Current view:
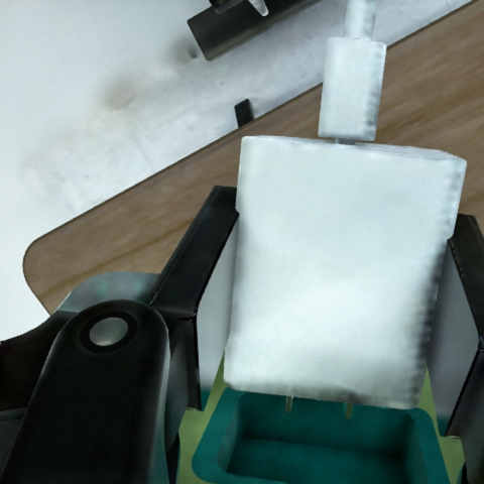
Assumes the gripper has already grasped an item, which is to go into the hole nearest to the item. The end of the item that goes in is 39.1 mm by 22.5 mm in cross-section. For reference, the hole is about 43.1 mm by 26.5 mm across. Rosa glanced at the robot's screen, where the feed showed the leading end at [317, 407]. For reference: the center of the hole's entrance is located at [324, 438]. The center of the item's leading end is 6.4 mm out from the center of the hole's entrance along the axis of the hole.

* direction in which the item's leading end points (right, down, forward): [-0.11, 0.97, 0.24]

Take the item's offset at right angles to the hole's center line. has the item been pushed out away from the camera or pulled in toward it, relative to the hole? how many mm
pushed out away from the camera, 1.5 mm

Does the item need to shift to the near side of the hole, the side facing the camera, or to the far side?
near
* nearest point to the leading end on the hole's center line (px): [328, 414]

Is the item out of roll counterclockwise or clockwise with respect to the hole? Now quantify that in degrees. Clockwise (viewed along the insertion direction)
counterclockwise, 2°

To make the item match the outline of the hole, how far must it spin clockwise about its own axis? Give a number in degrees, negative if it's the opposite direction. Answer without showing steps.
2

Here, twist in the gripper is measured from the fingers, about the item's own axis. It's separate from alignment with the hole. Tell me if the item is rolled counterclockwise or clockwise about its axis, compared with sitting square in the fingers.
counterclockwise

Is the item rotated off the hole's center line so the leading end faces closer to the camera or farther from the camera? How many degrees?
closer, 4°

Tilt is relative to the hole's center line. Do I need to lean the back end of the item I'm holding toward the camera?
Yes.
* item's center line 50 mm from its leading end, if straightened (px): [350, 181]
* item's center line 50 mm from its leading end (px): [346, 178]
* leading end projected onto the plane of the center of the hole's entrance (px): [314, 432]

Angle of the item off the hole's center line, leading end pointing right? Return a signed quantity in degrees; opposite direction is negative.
1
